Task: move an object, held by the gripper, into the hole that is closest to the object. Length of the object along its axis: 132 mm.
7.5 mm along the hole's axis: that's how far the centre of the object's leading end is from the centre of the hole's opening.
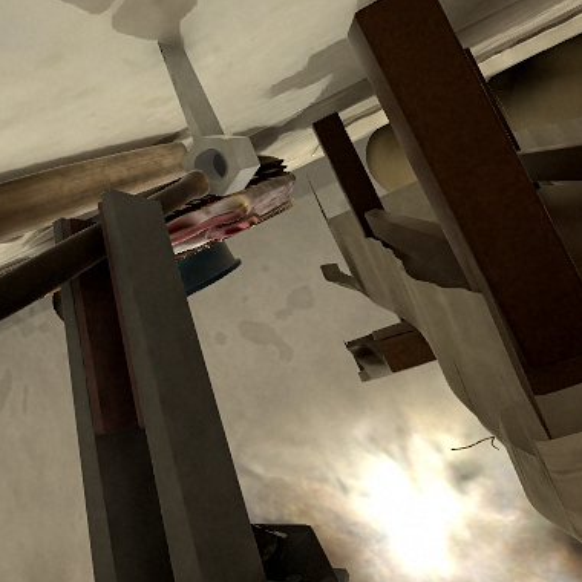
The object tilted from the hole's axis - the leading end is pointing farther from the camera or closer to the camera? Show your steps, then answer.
Leading end at (197, 183)
50 mm back along its center line: (130, 222)
If it were straight, that would be at (121, 203)
The difference has a component of 4.0 px closer to the camera
At about 2.68 px/mm, that's 4.0 / 2.68 = 1.5 mm
Its rear end leans asin(1.5 / 50) = 2° that way, so its leading end points farther from the camera
=> farther

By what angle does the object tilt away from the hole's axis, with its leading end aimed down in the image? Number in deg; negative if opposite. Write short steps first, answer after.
Leading end at (197, 183)
50 mm back along its center line: (130, 222)
If it were straight, that would be at (121, 203)
The difference has a component of 20.9 px down in the image
At about 3.37 px/mm, that's 20.9 / 3.37 = 6.2 mm
Its rear end leans asin(6.2 / 50) = 7° that way, so its leading end points up in the image
=> -7

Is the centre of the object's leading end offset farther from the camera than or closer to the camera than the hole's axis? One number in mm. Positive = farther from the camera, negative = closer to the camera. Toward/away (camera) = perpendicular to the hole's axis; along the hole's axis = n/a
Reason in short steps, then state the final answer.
Leading end at (197, 183), hole at (210, 166)
Gap along the axis ≈ 7.5 mm
Pushed straight in, it lands at (206, 181)
Its miss has a component of 7.2 px farther from the camera
Scale that way ≈ 2.24 px/mm
Offset = 7.2 / 2.24 = 3.2 mm
=> 3.2
